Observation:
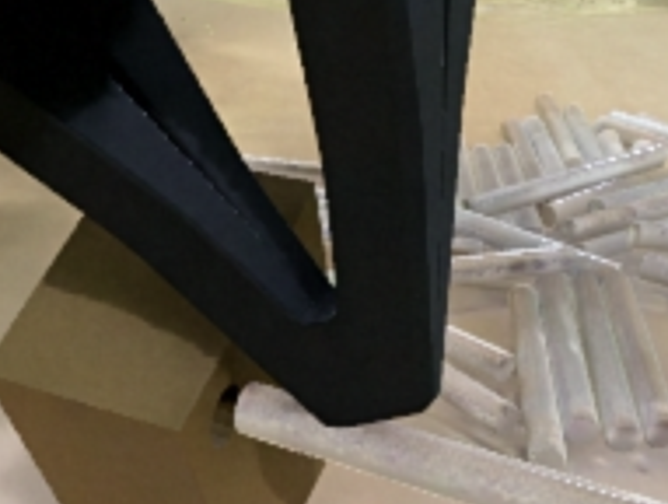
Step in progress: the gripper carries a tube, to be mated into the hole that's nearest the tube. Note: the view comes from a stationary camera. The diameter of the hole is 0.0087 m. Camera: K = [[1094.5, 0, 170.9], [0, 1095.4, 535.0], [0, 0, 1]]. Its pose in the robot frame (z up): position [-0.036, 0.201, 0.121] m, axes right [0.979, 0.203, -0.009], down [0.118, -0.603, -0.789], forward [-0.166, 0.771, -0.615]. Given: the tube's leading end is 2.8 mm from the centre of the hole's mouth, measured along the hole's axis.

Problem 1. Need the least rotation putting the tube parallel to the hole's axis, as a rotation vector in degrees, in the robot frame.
[0, -1, 0]
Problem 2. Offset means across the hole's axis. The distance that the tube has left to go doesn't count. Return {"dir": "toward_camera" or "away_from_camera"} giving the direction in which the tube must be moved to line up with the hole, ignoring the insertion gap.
{"dir": "away_from_camera"}
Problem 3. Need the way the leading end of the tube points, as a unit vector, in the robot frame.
[-0.95, 0.31, 0.03]
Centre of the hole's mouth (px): (226, 415)
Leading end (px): (244, 406)
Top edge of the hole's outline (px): (235, 383)
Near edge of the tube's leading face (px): (235, 403)
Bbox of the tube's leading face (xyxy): [232, 381, 255, 431]
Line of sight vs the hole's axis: 68 degrees
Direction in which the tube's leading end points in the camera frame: [-0.87, -0.32, 0.38]
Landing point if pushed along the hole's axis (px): (224, 401)
